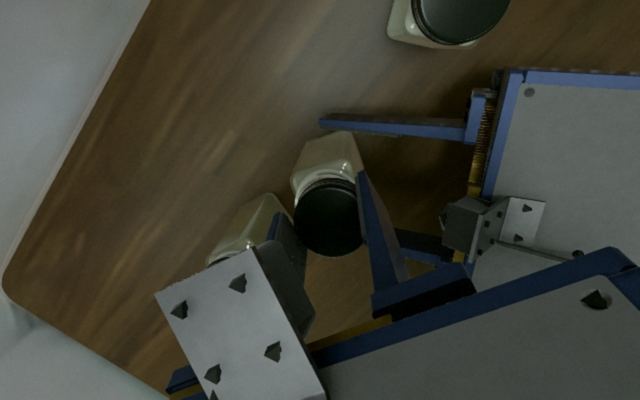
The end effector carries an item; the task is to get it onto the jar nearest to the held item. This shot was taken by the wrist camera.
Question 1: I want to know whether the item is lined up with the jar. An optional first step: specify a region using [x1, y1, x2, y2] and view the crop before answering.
[270, 140, 410, 280]
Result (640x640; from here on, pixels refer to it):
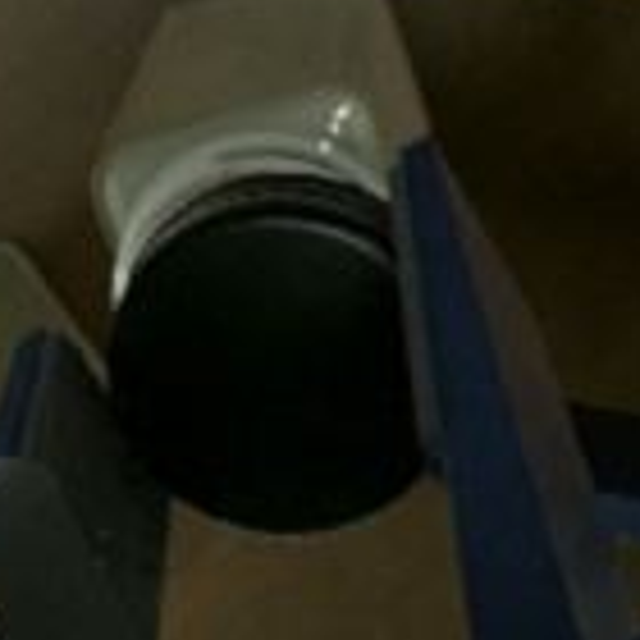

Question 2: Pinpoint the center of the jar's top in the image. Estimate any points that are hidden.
(261, 318)

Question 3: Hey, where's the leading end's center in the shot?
(290, 340)

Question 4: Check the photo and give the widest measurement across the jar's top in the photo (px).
292 px

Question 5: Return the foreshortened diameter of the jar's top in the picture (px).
262 px

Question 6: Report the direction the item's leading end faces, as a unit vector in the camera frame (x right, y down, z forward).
[0.14, -0.30, 0.94]

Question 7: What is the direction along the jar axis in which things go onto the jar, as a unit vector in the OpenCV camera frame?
[0.08, -0.40, 0.91]

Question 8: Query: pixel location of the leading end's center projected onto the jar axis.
(258, 336)

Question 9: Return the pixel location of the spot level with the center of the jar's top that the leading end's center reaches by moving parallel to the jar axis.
(292, 321)

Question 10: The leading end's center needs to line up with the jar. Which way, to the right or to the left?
Left

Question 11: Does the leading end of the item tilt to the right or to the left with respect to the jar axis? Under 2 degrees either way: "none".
Right

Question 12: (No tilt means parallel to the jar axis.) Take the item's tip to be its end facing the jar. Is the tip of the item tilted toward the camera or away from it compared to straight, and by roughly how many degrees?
Away from the camera, 6°

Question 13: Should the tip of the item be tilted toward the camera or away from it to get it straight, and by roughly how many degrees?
Toward the camera, 6°
